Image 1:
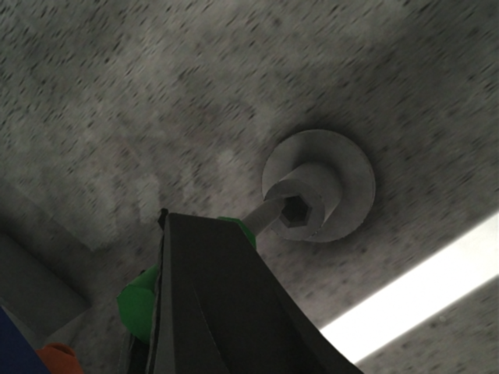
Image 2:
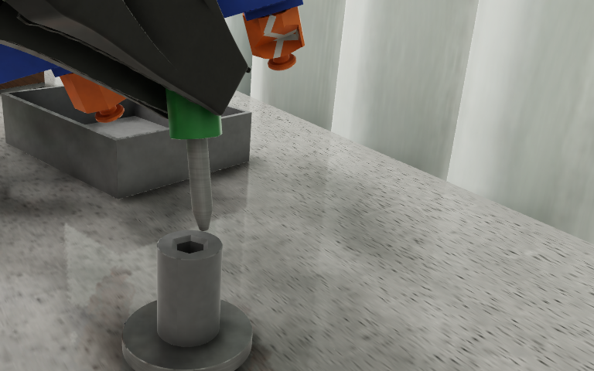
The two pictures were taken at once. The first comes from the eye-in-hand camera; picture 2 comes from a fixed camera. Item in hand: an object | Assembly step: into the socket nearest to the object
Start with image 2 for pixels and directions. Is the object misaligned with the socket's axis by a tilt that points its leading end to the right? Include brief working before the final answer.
Leading end at (204,230)
30 mm back along its center line: (197,142)
If it were straight, that would be at (206,146)
The difference has a component of 9.6 px to the left
At about 3.1 px/mm, that's 9.6 / 3.1 = 3.1 mm
Its back end leans asin(3.1 / 30) = 6° that way, so its leading end points to the right
=> Yes
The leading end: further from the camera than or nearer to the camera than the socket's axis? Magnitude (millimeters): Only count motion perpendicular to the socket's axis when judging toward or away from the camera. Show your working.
Image 2: leading end at (204,230), socket at (190,244)
Image 1: leading end at (280,201), socket at (293,210)
Let g be the gap along the axis, d the offset away from image 2's camera, and s the offset to the right in image 2
s ≈ 4.6 mm
In image 2 it looks 4.7 mm out along the axis: 0.89 g + 0.46 d - 0.01 s = 4.7
In image 1 it looks 1.0 mm out along the axis: 0.37 g + 0.77 d - 0.52 s = 1.0
Solving: g = 4.1 mm, d = 2.5 mm
=> 2.5 mm further
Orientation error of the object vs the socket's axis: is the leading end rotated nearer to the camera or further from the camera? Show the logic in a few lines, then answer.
If it were straight, the object would be seen about 64° from end-on
It's seen about 76° from end-on
Its back end leans 76 - 64 = 12° further from the camera, so its leading end points nearer to the camera
=> Nearer
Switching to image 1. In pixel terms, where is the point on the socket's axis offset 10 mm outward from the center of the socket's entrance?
(285,218)
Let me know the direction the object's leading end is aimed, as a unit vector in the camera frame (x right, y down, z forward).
[0.48, -0.35, 0.80]
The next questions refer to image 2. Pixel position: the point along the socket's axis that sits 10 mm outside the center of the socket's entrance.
(190,217)
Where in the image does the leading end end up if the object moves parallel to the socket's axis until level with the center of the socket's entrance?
(203,241)
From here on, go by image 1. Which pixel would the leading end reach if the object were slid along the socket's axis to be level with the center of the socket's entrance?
(283,198)
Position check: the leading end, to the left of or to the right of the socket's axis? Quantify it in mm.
3.4 mm left
